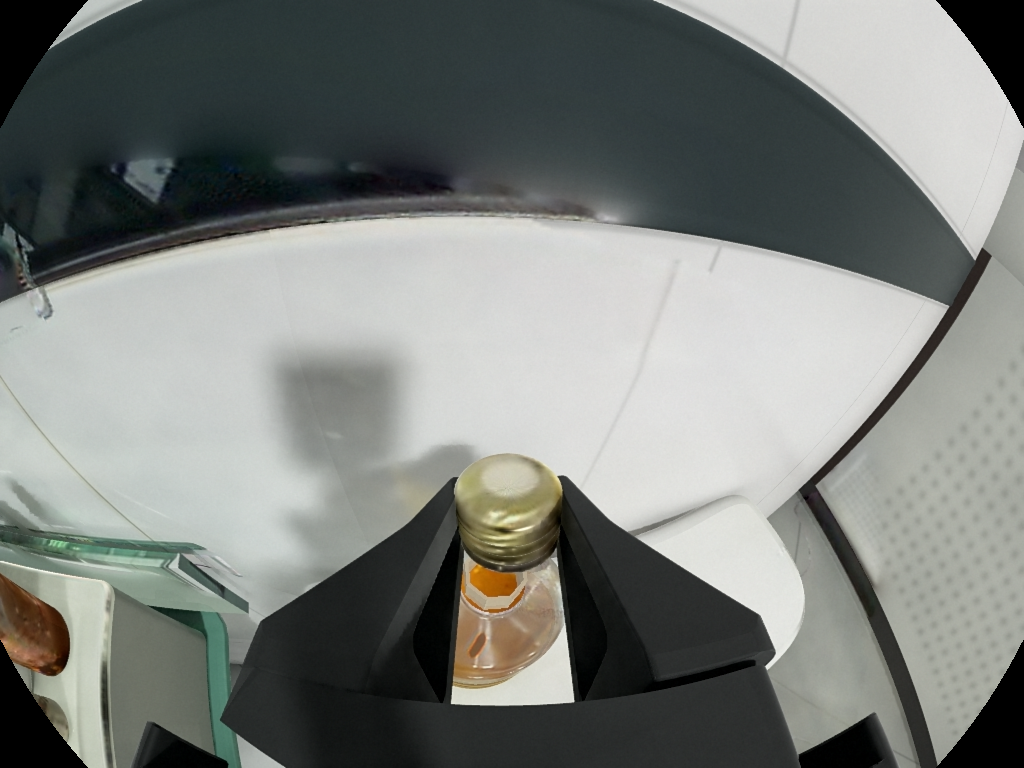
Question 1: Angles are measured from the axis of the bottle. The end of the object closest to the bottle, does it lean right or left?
It leans right.

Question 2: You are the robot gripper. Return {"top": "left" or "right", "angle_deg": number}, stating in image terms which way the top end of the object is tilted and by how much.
{"top": "left", "angle_deg": 10}

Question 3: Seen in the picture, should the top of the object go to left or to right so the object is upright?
right

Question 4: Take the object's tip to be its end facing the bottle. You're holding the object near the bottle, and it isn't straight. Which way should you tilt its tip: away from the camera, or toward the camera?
away

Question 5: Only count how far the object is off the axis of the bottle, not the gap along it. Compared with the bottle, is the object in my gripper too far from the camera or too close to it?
It's too far from the camera.

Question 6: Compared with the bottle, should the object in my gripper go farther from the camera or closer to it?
It should go closer to the camera.

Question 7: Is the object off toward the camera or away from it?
away
